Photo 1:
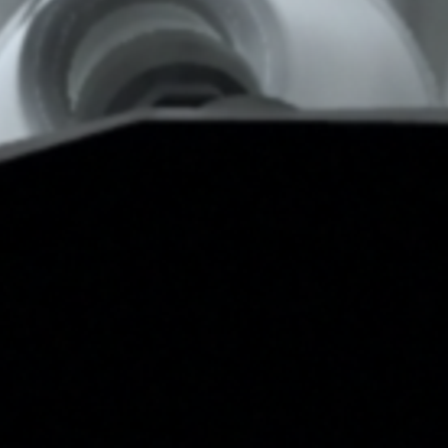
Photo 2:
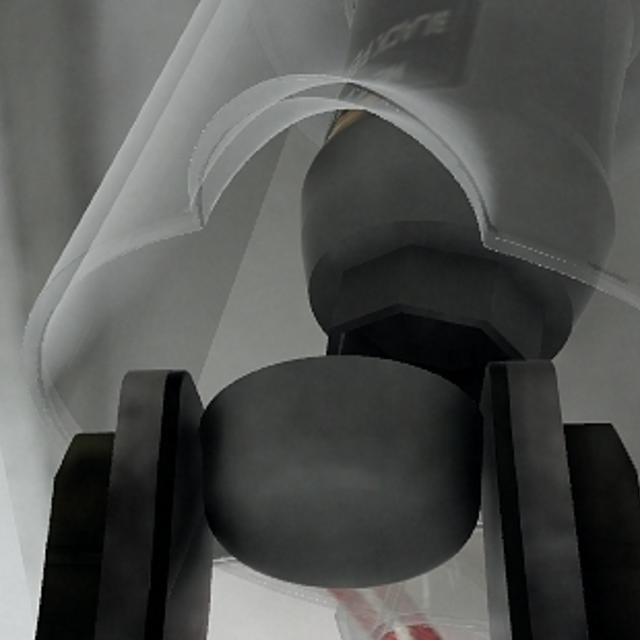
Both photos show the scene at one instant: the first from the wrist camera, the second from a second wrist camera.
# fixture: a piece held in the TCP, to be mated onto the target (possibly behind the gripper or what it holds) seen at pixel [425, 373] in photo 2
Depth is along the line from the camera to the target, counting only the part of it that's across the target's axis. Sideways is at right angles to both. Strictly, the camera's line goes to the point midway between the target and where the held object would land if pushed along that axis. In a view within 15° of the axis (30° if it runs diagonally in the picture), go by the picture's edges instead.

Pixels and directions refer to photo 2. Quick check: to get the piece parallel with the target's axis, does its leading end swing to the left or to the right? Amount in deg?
Right, 10°
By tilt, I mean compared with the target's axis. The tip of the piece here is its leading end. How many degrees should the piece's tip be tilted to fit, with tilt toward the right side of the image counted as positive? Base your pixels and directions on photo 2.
10°
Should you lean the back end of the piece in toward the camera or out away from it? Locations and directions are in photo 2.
away
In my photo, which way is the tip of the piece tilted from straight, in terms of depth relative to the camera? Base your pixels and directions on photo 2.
Away from the camera
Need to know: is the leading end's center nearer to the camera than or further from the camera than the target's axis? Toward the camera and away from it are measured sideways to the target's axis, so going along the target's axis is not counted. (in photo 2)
Nearer
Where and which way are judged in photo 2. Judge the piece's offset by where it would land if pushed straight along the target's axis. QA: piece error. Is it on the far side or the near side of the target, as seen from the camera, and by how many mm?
Near side, 1 mm
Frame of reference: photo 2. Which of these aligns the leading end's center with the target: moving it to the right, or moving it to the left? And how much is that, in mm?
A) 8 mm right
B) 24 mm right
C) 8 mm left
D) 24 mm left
A
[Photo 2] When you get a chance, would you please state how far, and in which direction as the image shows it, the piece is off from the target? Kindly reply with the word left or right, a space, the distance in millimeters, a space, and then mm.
left 8 mm
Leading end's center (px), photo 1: (246, 185)
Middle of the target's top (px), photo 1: (189, 159)
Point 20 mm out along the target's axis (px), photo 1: (209, 200)
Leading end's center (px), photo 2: (341, 441)
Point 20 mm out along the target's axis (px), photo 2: (396, 528)
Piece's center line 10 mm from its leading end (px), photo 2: (340, 522)
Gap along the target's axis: 12 mm
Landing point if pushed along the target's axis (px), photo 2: (360, 355)
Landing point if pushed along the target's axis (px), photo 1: (232, 163)
